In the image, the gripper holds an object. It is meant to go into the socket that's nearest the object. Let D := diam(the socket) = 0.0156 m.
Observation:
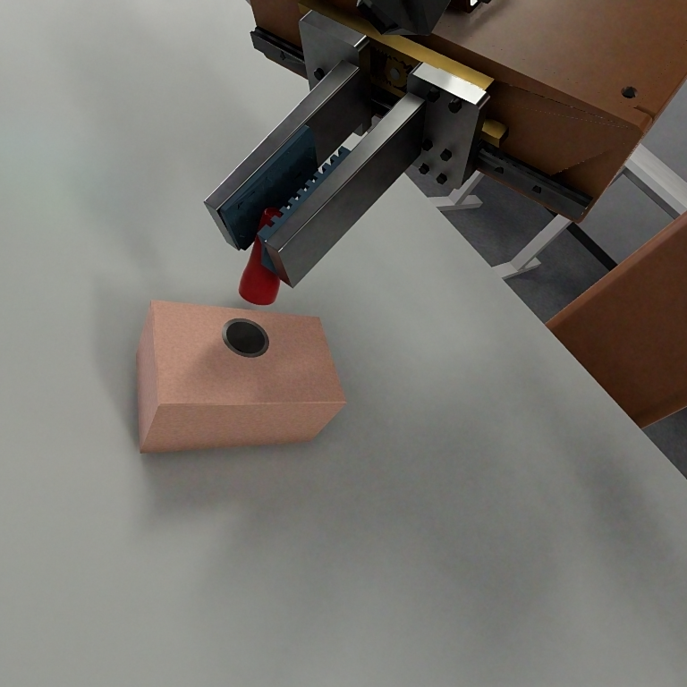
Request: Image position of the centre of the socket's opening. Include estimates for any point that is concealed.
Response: (246, 337)
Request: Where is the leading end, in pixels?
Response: (257, 294)
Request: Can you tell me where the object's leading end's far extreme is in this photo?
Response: (262, 285)
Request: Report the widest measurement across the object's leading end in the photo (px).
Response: 39 px
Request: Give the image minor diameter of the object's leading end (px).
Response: 21 px
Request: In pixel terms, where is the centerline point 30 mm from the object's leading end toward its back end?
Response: (277, 221)
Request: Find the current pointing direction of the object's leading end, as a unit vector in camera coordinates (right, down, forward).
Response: [-0.33, 0.74, 0.58]
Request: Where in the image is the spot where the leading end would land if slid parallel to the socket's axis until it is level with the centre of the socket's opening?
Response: (241, 324)
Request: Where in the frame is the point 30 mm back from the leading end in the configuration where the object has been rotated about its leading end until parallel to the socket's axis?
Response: (288, 233)
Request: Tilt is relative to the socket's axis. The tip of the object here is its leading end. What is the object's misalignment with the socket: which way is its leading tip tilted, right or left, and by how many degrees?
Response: Right, 10 degrees
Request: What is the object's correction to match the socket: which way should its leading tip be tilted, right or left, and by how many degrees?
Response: Left, 10 degrees
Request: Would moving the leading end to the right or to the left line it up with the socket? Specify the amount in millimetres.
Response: Right, 3.8 mm
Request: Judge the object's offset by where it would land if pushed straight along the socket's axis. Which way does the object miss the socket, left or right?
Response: left
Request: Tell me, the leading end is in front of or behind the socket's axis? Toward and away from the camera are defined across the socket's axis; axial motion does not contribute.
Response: Behind
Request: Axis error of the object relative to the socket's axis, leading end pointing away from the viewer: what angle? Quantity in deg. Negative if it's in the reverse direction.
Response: -8
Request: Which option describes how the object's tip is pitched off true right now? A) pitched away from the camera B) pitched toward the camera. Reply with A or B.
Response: B
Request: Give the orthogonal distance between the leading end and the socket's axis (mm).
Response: 6.2 mm
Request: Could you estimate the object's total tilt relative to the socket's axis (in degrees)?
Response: 13°
